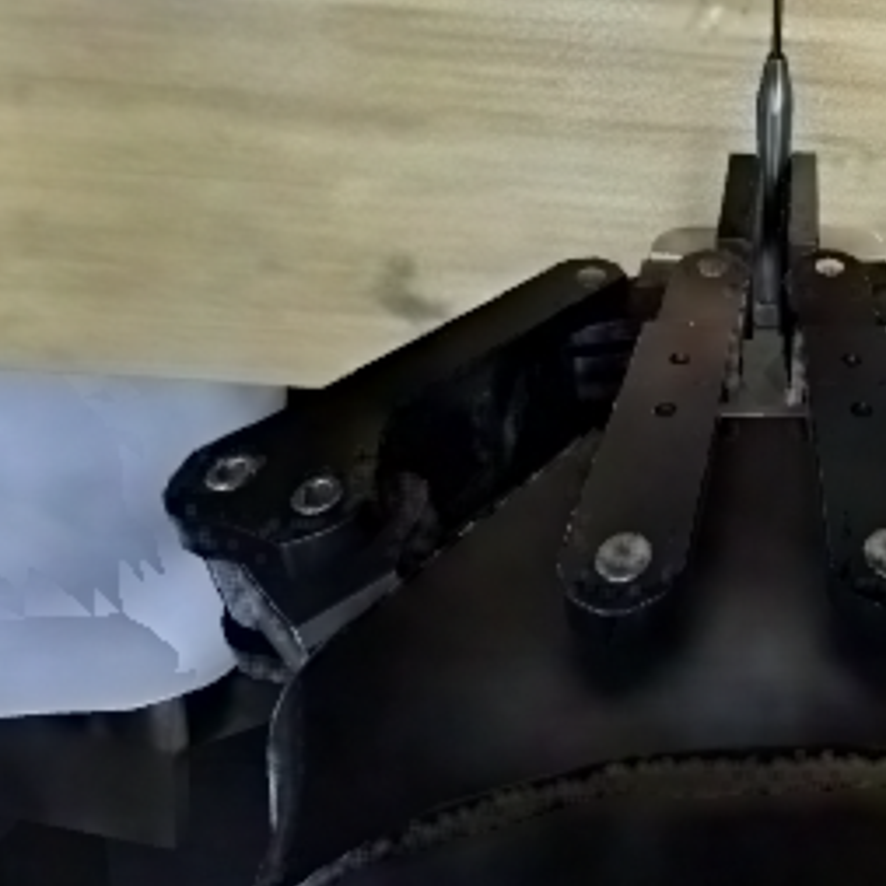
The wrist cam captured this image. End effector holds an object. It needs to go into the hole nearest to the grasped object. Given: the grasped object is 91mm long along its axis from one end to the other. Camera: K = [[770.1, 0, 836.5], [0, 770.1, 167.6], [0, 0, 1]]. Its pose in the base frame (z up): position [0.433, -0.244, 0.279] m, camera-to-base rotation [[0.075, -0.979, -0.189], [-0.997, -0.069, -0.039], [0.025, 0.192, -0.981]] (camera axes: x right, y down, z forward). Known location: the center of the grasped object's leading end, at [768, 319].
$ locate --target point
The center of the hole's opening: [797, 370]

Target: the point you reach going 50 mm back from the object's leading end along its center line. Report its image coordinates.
[774, 136]

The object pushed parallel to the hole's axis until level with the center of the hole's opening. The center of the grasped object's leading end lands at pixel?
[776, 364]

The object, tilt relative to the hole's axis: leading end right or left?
left

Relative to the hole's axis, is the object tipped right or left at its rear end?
right

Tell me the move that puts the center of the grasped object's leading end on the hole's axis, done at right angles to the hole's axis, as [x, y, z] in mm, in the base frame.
[0.0, -5.3, 2.3]

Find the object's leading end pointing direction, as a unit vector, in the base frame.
[-0.95, -0.01, -0.33]
